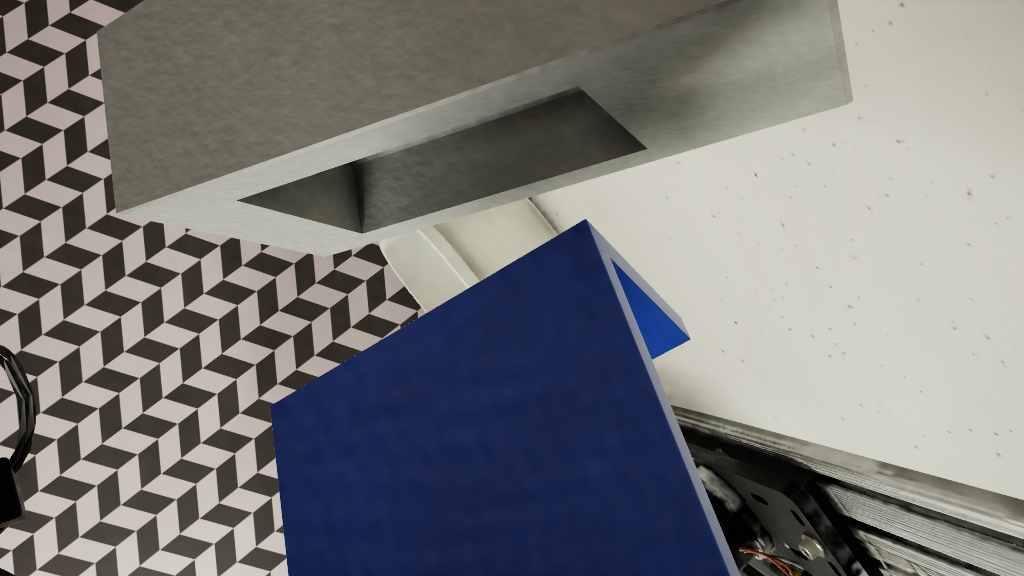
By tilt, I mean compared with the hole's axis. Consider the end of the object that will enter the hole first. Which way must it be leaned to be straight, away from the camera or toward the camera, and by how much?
Toward the camera, 26°
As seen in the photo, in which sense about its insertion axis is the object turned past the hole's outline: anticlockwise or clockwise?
anticlockwise
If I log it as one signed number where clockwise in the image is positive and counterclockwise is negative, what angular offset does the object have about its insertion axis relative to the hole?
-2°
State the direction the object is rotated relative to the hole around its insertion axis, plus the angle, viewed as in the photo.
counterclockwise, 2°
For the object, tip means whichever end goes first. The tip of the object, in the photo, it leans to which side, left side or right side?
left
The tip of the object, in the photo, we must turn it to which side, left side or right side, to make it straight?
right
